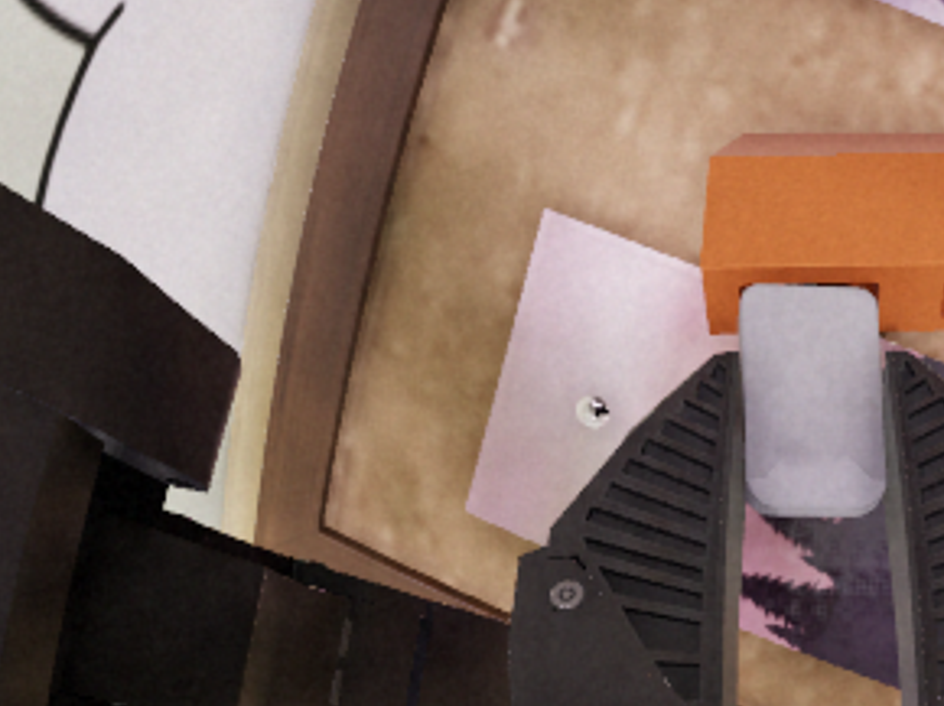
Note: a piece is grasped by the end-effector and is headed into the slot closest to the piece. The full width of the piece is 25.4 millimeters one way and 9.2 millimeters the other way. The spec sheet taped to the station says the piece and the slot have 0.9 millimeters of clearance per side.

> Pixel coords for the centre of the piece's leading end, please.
(806, 297)

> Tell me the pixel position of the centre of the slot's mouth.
(809, 302)

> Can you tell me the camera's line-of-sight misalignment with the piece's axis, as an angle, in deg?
56

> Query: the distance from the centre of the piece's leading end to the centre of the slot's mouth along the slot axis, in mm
4

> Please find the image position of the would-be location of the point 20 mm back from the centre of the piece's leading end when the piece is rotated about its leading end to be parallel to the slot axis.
(808, 382)

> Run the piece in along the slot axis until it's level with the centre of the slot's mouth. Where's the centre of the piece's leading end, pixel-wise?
(806, 281)

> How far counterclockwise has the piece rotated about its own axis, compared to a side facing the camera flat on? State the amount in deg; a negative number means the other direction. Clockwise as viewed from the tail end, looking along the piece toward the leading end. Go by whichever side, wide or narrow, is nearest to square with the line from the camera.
-9

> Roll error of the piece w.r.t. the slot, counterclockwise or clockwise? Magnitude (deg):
8° clockwise

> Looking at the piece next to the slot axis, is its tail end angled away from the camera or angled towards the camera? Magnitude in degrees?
8° away

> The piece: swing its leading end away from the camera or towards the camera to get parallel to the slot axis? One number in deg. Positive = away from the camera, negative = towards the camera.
8

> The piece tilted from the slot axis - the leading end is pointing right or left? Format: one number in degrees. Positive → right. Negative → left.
-1

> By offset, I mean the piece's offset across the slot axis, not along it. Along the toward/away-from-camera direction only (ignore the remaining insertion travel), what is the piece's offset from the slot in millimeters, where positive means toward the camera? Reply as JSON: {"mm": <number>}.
{"mm": 6}

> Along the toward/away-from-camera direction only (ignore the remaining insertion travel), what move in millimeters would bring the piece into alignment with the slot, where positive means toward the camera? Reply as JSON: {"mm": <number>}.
{"mm": -6}

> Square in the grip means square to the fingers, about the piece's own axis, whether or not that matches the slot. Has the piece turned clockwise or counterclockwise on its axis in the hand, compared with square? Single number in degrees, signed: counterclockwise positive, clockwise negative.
-8
